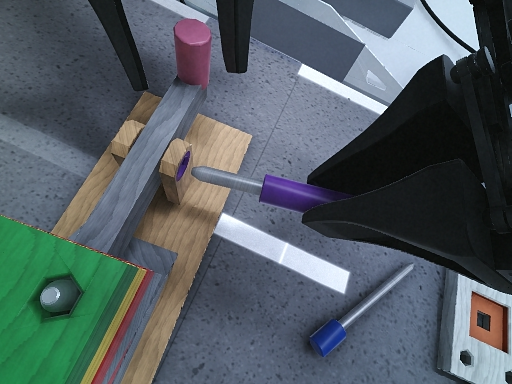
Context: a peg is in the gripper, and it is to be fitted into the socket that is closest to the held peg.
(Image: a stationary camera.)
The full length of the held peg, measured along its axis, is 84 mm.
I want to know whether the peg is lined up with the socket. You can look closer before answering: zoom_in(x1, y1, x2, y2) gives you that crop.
zoom_in(140, 110, 240, 210)
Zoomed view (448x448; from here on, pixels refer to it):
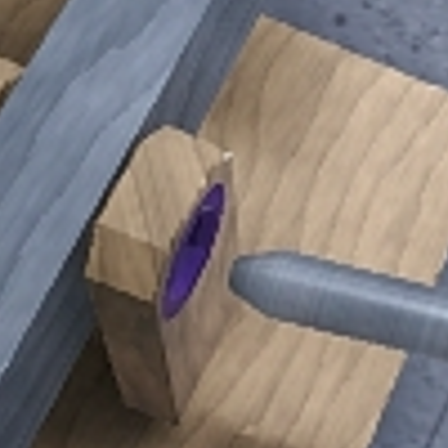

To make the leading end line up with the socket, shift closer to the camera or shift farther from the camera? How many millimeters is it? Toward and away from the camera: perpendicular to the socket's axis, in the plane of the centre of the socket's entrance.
Unclear from this view: probably between 4.0 mm closer and 6.0 mm farther. I'd look again from closer, or from another side.

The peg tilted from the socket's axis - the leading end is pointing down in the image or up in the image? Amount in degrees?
Down, 8°

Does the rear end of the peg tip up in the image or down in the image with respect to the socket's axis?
Up

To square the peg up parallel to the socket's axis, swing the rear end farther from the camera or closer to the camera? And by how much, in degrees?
Farther, 4°

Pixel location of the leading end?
(233,273)

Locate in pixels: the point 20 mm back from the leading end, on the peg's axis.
(406,315)

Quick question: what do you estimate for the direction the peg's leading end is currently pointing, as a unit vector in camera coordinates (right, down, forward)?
[-0.97, -0.24, 0.00]

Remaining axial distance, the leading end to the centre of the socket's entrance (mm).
6.0 mm

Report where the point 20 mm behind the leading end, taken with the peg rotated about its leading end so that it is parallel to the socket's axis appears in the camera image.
(399,340)

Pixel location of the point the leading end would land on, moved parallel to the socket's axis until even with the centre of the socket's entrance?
(183,253)

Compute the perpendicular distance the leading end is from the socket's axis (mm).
4.0 mm
